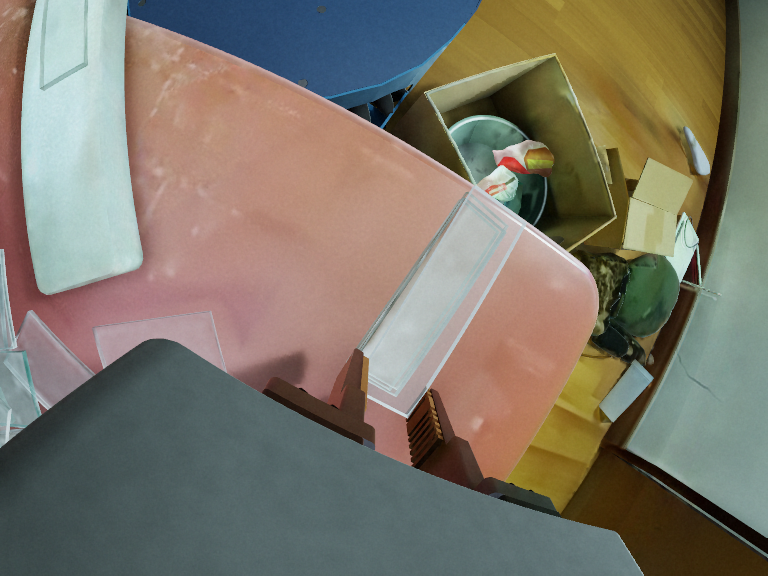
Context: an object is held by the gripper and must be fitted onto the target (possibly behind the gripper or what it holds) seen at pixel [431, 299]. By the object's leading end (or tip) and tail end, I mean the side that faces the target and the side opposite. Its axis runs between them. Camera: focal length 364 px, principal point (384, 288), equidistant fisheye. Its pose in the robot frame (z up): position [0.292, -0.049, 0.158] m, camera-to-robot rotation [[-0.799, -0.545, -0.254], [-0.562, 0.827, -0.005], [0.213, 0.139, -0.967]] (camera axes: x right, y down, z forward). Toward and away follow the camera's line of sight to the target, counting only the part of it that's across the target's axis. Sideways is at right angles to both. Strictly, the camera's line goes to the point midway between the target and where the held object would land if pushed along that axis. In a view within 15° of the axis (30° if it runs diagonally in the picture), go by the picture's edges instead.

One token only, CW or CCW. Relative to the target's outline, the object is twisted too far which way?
CCW
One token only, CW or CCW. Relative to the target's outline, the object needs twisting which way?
CW
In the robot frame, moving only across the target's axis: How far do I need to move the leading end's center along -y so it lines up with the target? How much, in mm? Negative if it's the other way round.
-0.2
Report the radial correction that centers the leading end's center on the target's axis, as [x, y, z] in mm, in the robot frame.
[-0.2, 0.2, 0.0]
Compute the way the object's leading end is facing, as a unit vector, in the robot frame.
[-0.12, -0.02, -0.99]
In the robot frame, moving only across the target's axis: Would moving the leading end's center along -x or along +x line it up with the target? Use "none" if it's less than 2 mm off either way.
none
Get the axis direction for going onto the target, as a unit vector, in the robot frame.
[0.00, 0.00, -1.00]
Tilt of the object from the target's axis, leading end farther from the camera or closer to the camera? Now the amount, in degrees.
Farther, 7 deg
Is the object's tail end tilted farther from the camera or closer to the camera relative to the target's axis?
Closer
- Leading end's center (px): (441, 303)
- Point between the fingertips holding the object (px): (388, 385)
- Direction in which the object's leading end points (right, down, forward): [-0.11, -0.09, 0.99]
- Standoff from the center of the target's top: 11.2 mm
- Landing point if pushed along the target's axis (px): (431, 298)
